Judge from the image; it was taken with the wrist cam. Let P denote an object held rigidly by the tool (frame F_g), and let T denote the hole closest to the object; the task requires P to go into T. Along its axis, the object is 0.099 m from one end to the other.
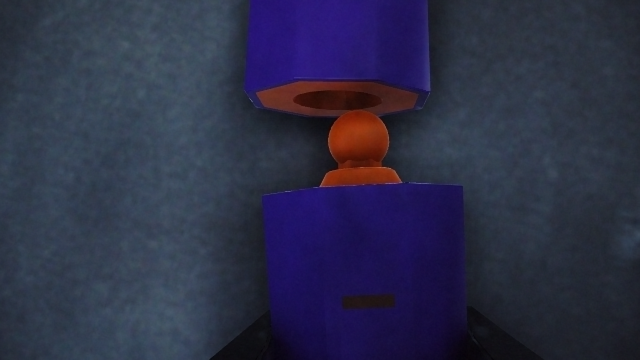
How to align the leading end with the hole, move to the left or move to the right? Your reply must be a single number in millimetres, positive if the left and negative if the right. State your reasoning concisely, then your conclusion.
Leading end at [357, 110], hole at [337, 100]
Gap along the axis ≈ 3.4 mm
Pushed straight in, it lands at [357, 92]
Its miss has a component of 19.6 px to the right
Scale that way ≈ 5.35 px/mm
Offset = 19.6 / 5.35 = 3.7 mm
Answer: 3.7
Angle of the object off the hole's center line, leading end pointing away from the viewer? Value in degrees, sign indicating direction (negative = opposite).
0
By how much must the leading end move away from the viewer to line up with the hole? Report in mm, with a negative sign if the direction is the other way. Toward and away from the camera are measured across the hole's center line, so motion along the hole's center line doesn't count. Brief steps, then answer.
Leading end at [357, 110], hole at [337, 100]
Gap along the axis ≈ 3.4 mm
Pushed straight in, it lands at [357, 92]
Its miss has a component of 8.1 px toward the viewer
Scale that way ≈ 1.13 px/mm
Offset = 8.1 / 1.13 = 7.2 mm
Answer: 7.2
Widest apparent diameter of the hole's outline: 86 px
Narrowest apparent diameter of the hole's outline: 18 px
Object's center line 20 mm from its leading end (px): [362, 221]
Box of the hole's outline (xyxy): [294, 90, 380, 108]
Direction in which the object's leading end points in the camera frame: [-0.05, -0.99, 0.10]
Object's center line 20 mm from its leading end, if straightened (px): [355, 221]
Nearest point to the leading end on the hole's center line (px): [337, 117]
